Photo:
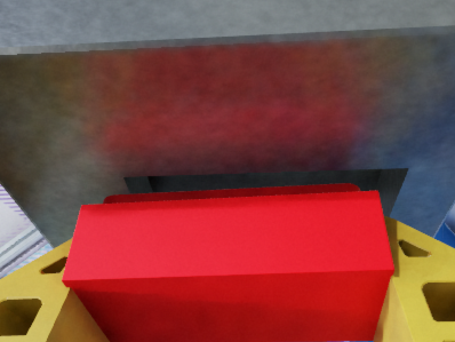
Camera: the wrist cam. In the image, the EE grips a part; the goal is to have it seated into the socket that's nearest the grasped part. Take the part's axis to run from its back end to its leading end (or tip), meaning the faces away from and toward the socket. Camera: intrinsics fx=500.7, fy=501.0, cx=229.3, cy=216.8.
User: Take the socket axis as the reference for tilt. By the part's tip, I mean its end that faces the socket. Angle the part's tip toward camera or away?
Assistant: toward

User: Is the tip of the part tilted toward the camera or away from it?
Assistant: away

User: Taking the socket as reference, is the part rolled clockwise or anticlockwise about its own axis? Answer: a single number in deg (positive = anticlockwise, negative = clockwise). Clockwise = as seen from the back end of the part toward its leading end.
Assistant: 2

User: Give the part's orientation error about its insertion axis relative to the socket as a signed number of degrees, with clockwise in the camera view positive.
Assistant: -2°

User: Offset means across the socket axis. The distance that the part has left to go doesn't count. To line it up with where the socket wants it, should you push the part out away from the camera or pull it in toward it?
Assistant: Push out

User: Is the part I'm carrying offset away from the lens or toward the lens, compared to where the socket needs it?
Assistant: It's offset toward the lens.
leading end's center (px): (233, 223)
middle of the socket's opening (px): (264, 209)
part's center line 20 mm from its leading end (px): (231, 296)
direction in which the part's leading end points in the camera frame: [0.02, -0.79, 0.61]
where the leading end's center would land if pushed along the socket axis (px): (233, 204)
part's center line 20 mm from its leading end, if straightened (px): (232, 301)
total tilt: 7°
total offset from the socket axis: 8.2 mm
